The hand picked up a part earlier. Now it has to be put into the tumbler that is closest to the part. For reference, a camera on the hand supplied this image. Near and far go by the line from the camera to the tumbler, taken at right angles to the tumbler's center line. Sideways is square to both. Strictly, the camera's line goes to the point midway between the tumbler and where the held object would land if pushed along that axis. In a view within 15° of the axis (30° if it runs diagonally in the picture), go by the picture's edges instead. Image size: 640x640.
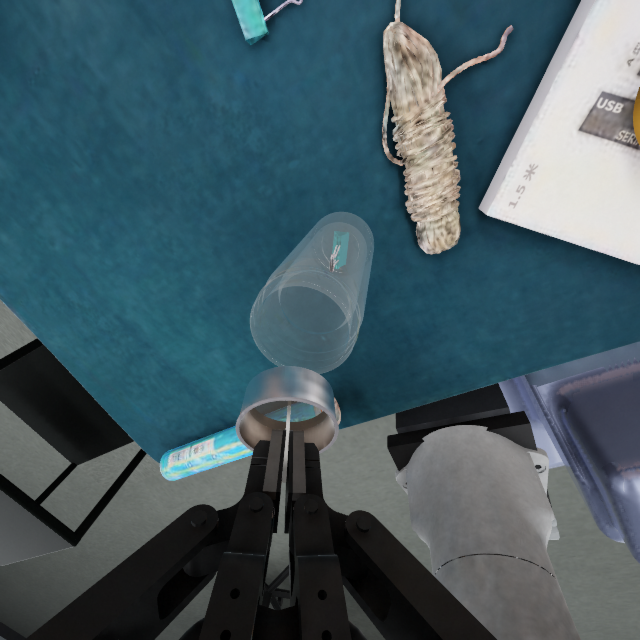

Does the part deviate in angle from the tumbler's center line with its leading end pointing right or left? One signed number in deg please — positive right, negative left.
-14
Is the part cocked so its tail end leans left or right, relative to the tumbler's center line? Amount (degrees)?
Right, 14 degrees
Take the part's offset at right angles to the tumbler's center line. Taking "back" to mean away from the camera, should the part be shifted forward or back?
forward
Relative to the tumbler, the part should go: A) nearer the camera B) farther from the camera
A
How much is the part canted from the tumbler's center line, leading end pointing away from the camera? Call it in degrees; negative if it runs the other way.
-5
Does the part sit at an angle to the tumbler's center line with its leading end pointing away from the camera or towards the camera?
Towards
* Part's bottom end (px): (289, 397)
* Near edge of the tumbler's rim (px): (317, 290)
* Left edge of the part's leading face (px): (246, 387)
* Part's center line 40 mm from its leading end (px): (285, 467)
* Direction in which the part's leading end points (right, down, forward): [-0.02, -0.60, 0.80]
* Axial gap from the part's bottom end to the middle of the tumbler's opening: 23.8 mm
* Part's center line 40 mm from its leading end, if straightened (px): (266, 457)
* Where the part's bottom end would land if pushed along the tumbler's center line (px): (300, 371)
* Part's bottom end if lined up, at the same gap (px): (290, 354)
